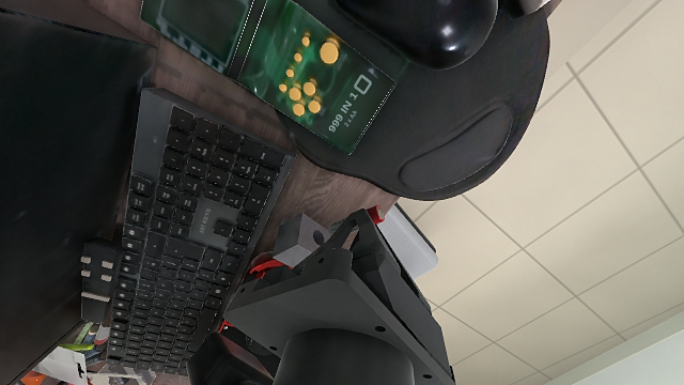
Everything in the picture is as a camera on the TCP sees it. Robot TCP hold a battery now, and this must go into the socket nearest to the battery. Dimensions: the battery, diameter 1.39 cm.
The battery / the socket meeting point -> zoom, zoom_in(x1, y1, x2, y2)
zoom_in(270, 160, 400, 290)
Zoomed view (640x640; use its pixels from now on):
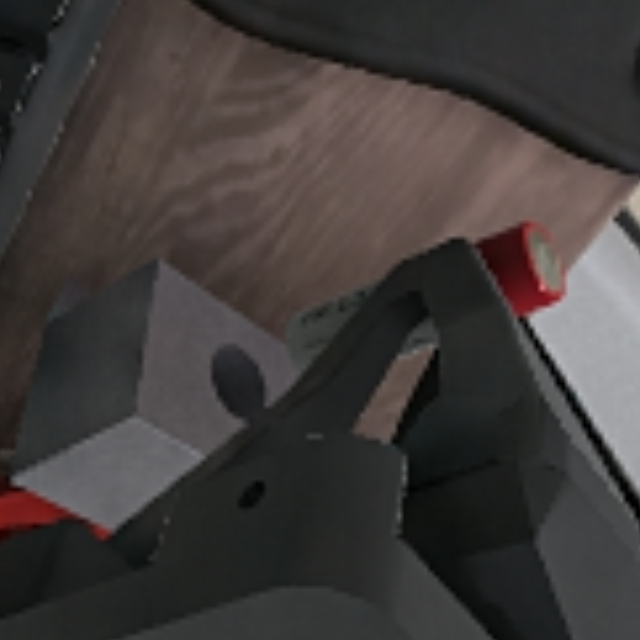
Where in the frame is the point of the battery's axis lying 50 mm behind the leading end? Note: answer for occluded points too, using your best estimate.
(552, 257)
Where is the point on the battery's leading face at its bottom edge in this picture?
(322, 386)
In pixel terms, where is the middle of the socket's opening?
(239, 382)
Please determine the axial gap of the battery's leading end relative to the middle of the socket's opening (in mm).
23.1 mm
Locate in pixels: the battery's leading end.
(308, 350)
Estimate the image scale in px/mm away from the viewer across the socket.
3.1
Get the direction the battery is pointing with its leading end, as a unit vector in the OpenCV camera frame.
[-0.81, 0.38, 0.46]
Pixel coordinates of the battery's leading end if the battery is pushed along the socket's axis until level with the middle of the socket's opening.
(217, 395)
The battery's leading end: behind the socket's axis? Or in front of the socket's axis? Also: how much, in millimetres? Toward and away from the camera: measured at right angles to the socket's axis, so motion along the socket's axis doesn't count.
in front, 8.1 mm
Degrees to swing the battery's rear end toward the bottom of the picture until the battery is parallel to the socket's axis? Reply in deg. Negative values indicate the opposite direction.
-5
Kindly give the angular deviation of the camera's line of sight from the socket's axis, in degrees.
53°
